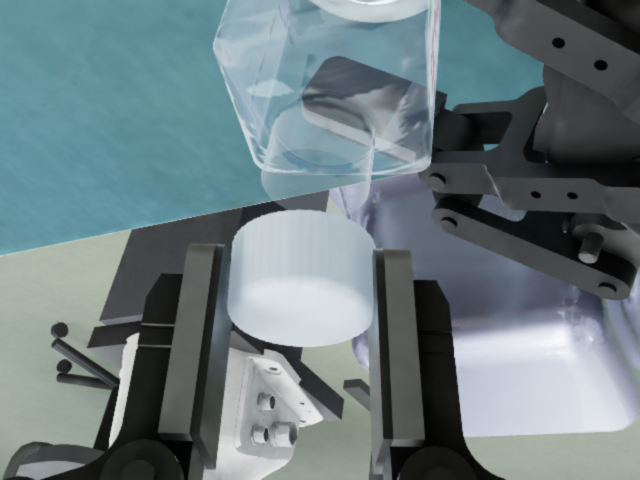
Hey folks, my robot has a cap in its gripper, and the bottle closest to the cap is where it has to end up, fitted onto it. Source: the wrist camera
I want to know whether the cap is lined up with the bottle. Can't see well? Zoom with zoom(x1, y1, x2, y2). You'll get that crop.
zoom(150, 0, 500, 350)
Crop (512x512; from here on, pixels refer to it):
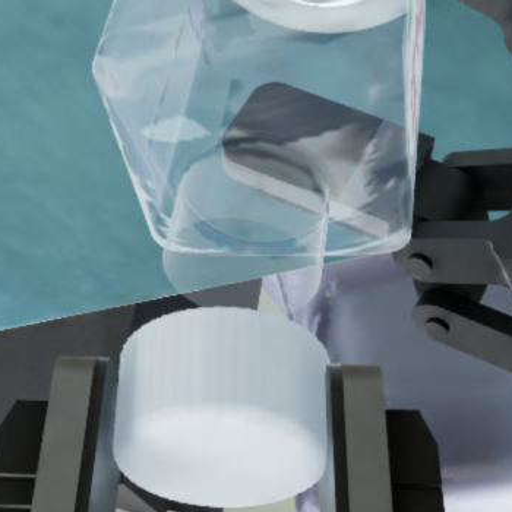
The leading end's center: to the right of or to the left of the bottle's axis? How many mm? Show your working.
Leading end at (225, 364), bottle at (255, 189)
Gap along the axis ≈ 33.8 mm
Pushed straight on, it lands at (258, 188)
Its miss has a component of 2.4 px to the right
Scale that way ≈ 6.29 px/mm
Offset = 2.4 / 6.29 = 0.4 mm
Answer: 0.4 mm right
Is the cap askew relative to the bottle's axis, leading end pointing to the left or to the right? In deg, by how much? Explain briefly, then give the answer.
Leading end at (225, 364)
10 mm back along its center line: (223, 427)
If it were straight, that would be at (214, 426)
The difference has a component of 9.2 px to the right
At about 7.42 px/mm, that's 9.2 / 7.42 = 1.2 mm
Its rear end leans asin(1.2 / 10) = 7° that way, so its leading end points to the left
Answer: 7° left
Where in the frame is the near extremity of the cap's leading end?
(236, 305)
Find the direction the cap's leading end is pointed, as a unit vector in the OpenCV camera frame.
[0.02, -0.85, 0.53]
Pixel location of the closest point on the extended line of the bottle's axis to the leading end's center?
(222, 365)
